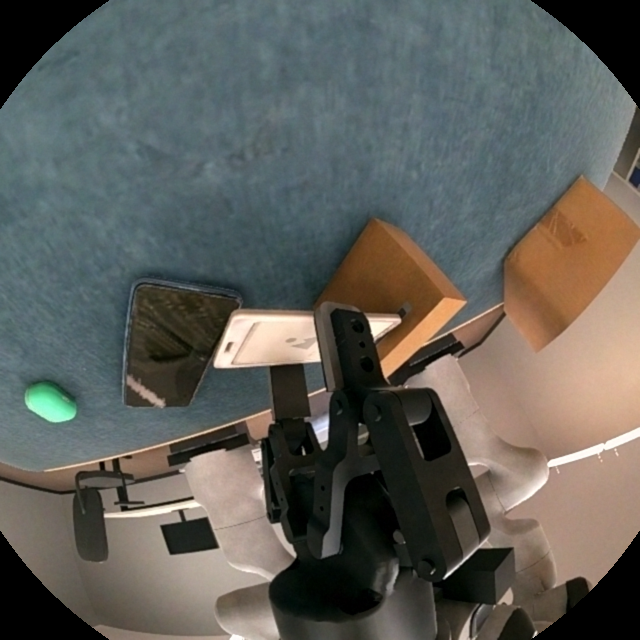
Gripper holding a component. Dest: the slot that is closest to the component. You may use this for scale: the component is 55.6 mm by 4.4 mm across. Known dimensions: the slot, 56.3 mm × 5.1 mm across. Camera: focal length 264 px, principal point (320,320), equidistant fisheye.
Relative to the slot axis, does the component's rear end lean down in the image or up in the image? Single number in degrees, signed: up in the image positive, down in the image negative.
+0.5

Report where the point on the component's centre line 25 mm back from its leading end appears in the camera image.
(341,340)

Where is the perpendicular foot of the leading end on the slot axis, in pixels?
(373,339)

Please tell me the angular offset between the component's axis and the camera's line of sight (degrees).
45.7

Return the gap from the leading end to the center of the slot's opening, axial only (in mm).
3

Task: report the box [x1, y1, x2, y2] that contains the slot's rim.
[351, 306, 406, 367]

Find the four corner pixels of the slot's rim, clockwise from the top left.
(402,306), (406,313), (355,367), (351,361)

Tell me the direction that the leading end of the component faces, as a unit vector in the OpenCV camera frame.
[0.84, 0.01, 0.54]

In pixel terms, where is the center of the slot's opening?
(377,339)

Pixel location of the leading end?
(372,338)

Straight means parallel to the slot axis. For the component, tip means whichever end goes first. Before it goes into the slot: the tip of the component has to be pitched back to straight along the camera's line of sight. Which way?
Away from the lens

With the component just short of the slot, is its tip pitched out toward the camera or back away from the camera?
Out toward the camera

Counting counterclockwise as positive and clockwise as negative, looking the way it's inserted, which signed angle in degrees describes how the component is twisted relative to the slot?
-11.6°

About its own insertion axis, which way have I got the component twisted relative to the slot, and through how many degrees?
Clockwise, through 11.6 degrees.

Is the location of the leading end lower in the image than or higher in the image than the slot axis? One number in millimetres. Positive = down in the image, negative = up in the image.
-1

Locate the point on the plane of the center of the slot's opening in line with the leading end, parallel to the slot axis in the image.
(376,338)
